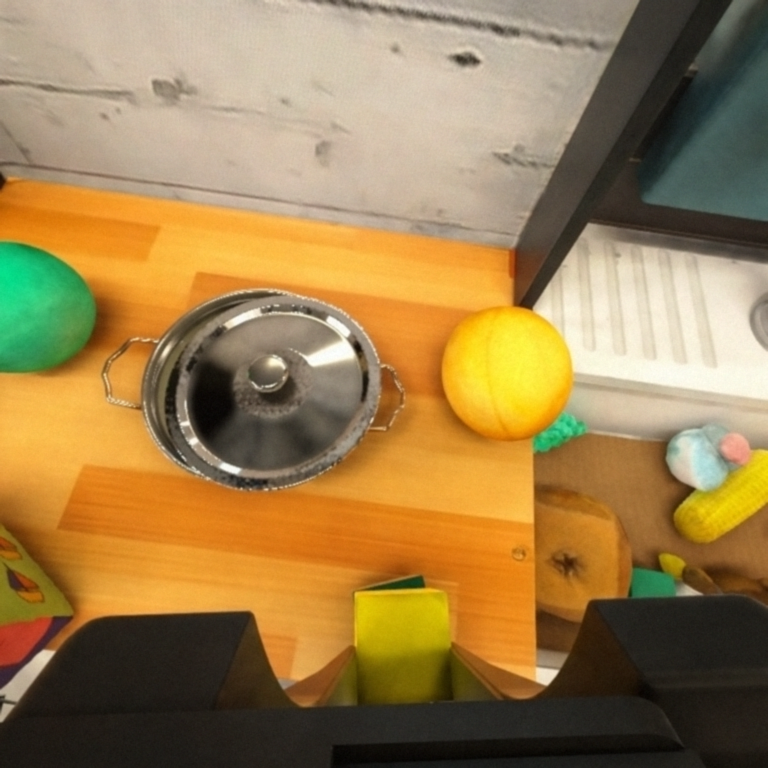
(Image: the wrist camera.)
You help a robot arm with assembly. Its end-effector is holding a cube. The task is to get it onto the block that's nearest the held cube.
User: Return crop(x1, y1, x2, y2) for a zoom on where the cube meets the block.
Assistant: crop(260, 560, 460, 760)
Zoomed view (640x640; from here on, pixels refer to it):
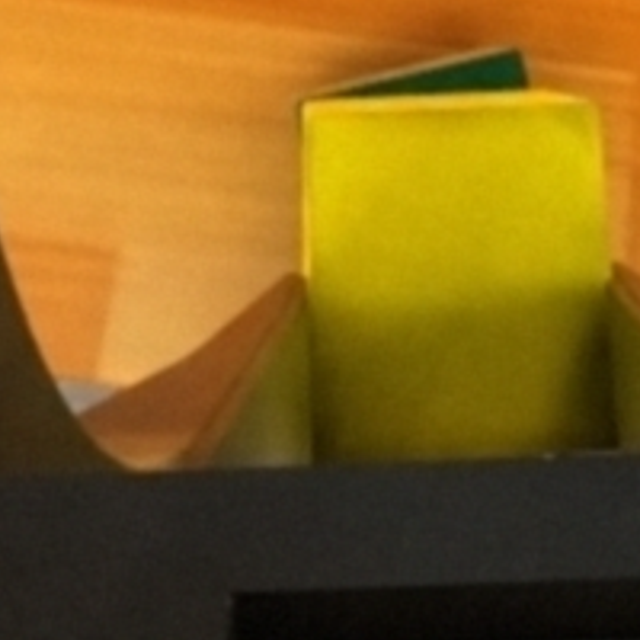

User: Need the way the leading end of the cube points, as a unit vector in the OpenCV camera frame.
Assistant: [-0.08, 0.39, 0.92]

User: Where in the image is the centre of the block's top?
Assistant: [435, 203]

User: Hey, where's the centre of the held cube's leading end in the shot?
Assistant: [432, 236]

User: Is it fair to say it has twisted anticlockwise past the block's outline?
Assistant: No

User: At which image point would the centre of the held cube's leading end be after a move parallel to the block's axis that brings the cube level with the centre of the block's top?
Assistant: [428, 230]

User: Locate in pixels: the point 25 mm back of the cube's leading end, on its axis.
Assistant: [457, 272]

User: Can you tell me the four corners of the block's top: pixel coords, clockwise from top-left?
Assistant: [294, 98], [524, 46], [582, 312], [337, 374]

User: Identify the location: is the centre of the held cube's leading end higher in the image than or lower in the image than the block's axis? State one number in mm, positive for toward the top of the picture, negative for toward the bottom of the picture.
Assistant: -2.9

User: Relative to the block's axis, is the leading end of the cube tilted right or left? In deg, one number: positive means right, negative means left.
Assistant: -1

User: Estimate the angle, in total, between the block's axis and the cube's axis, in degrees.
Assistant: 1 degree
